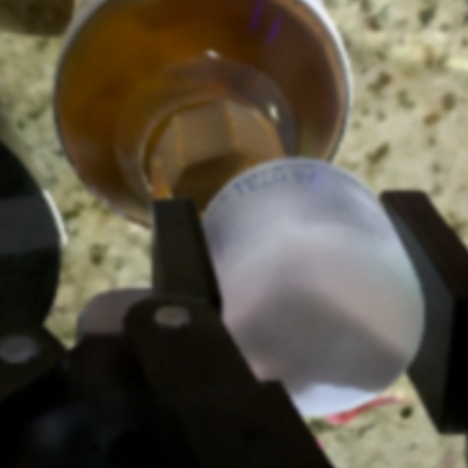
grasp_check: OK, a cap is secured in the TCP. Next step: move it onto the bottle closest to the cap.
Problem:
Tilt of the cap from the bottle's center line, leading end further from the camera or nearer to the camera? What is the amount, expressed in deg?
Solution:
1° further

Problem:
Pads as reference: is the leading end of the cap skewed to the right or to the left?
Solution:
Right

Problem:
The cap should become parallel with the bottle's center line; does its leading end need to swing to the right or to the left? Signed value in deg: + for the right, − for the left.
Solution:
-1

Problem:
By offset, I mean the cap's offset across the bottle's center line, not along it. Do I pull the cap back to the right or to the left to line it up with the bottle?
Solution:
left

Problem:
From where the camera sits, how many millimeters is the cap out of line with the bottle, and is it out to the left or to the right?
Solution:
8.9 mm, to the right

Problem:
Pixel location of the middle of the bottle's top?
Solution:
(228, 213)

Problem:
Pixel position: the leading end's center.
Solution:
(292, 248)

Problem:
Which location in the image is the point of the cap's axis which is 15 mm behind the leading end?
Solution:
(304, 294)

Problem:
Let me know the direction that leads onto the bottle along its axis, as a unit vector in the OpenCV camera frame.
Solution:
[0.03, -0.37, 0.93]

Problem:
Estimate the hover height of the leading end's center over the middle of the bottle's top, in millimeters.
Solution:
14.5

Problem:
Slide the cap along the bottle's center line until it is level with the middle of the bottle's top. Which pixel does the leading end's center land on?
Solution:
(281, 209)

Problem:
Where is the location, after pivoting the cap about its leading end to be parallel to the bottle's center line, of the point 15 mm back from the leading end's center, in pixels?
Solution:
(306, 295)
